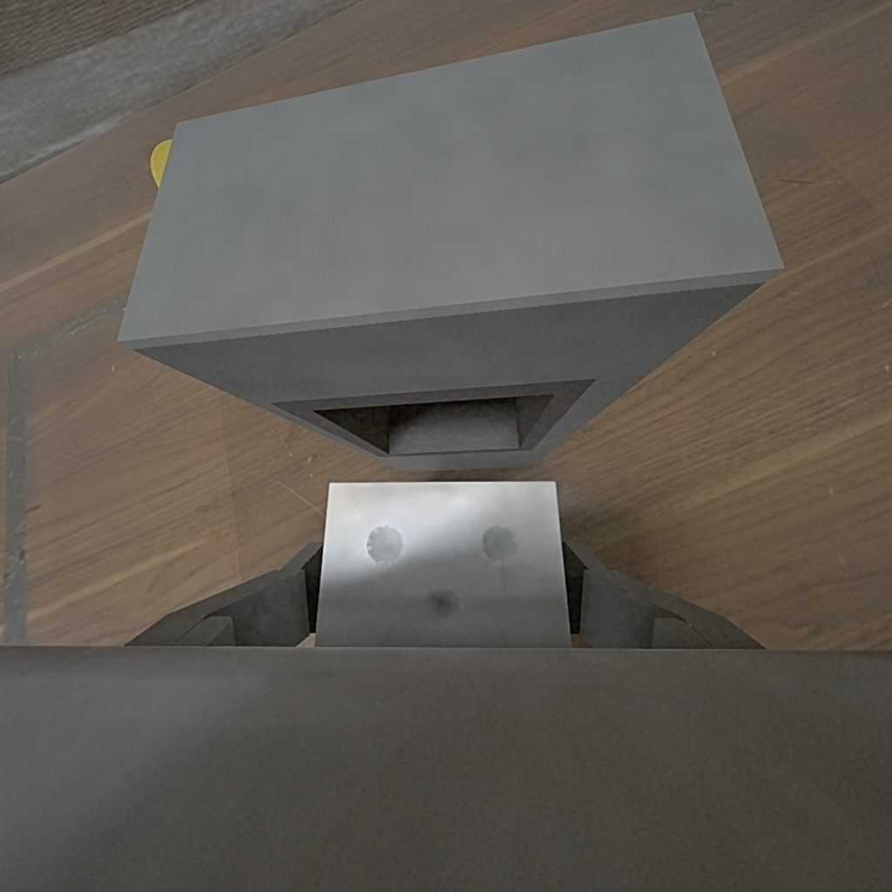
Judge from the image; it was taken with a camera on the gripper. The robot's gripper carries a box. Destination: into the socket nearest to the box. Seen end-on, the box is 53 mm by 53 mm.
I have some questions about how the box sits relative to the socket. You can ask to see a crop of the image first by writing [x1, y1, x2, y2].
[60, 290, 590, 820]
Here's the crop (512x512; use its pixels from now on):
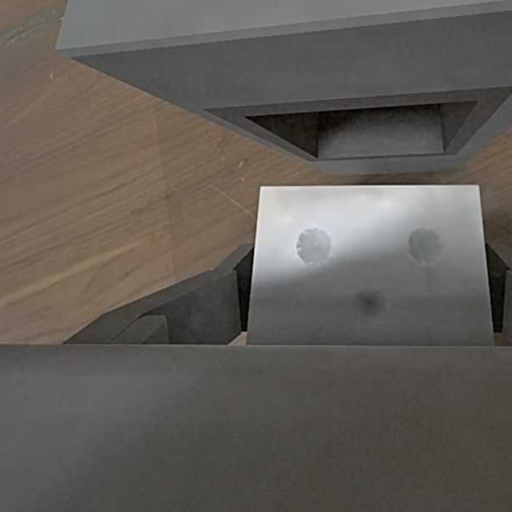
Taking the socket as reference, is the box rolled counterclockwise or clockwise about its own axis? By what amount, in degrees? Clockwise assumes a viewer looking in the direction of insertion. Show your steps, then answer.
Across its leading end, its midline runs from (293, 193) to (449, 192)
Matched to the socket, that would run from (296, 193) to (451, 191)
So it's rolled about 6° clockwise
=> 6 degrees clockwise
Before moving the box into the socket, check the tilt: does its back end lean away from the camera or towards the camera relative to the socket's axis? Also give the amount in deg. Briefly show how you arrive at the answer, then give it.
If it were straight, the box would be seen about 86° from end-on
It's seen about 86° from end-on
Its back end leans 86 - 86 = 0°
=> 0 degrees
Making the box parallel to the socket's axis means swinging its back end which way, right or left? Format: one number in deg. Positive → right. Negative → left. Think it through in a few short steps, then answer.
Leading end at (371, 192)
30 mm back along its center line: (371, 289)
If it were straight, that would be at (373, 289)
The difference has a component of 1.7 px left
At about 3.19 px/mm, that's 1.7 / 3.19 = 0.5 mm
Its back end leans asin(0.5 / 30) = 1° that way, so its leading end points right
=> +1
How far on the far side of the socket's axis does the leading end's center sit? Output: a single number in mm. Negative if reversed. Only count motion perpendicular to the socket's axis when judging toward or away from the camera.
+0.1
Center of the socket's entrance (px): (370, 139)
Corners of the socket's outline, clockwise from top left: (243, 116), (478, 100), (444, 152), (317, 158)
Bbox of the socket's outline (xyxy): [243, 100, 478, 158]
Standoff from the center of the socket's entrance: 18.7 mm
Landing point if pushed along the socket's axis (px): (370, 139)
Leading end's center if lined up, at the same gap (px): (371, 192)
